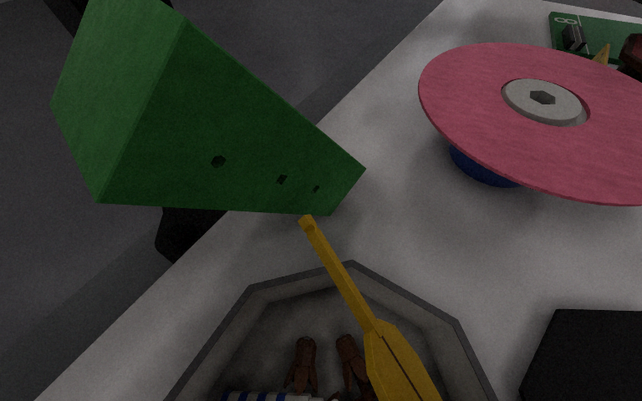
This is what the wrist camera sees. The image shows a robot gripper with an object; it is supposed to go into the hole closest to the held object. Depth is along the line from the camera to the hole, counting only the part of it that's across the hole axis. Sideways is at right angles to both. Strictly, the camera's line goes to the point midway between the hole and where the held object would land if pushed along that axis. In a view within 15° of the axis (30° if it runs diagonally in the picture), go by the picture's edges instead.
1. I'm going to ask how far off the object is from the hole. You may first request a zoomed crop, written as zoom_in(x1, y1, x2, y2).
zoom_in(220, 120, 390, 290)
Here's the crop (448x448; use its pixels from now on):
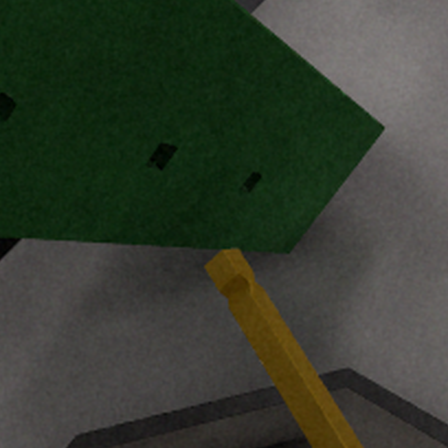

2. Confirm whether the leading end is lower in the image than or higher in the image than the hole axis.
Lower

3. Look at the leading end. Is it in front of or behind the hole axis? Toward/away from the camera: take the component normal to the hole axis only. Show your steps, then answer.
Leading end at (221, 256), hole at (161, 156)
Gap along the axis ≈ 25.3 mm
Pushed straight in, it lands at (131, 168)
Its miss has a component of 13.3 px toward the viewer
Scale that way ≈ 3.08 px/mm
Offset = 13.3 / 3.08 = 4.3 mm
Answer: In front

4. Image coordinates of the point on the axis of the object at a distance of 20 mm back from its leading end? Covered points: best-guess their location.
(284, 360)

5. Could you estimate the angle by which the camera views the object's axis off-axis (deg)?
72

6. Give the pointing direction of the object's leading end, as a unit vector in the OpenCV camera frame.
[-0.52, -0.79, 0.32]

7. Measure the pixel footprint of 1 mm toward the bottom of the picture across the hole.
5.2
